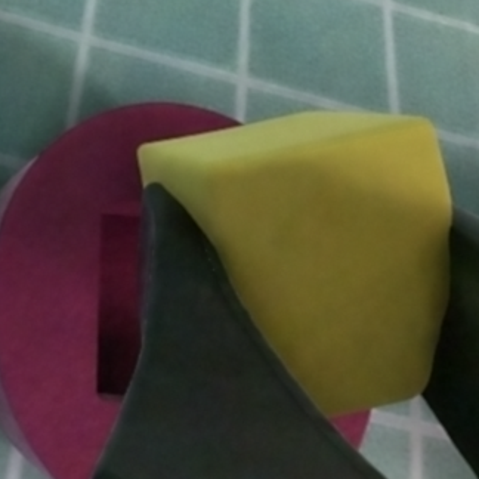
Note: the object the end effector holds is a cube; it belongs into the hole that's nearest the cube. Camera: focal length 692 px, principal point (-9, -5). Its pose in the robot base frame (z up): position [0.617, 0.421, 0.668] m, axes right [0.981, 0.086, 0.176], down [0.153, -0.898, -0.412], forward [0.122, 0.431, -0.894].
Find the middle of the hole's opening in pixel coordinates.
(189, 300)
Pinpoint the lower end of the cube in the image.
(245, 222)
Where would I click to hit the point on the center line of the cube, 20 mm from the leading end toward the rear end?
(302, 245)
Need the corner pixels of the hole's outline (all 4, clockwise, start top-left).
(99, 193), (270, 213), (288, 418), (96, 402)
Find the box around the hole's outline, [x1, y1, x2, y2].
[96, 193, 288, 418]
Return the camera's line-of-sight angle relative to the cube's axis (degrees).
24.8
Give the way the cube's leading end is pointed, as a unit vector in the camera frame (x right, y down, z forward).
[-0.07, 0.15, 0.99]
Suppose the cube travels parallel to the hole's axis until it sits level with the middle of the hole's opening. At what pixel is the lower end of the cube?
(200, 233)
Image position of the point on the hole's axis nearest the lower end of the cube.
(235, 298)
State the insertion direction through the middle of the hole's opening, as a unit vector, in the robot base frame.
[0.00, 0.00, -1.00]
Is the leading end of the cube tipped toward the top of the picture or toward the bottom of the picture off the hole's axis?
up
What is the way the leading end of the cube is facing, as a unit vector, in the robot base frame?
[0.08, 0.28, -0.96]
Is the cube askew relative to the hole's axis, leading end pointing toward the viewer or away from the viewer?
away
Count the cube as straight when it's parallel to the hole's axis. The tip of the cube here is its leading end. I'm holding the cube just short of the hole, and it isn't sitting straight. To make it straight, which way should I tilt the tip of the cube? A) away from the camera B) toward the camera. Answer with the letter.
B
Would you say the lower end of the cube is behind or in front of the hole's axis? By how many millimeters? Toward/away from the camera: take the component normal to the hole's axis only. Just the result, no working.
5.3 mm behind
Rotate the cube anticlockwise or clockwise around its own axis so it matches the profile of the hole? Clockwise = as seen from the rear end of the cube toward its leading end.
clockwise
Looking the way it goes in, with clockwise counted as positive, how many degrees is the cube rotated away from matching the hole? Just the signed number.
-16.0
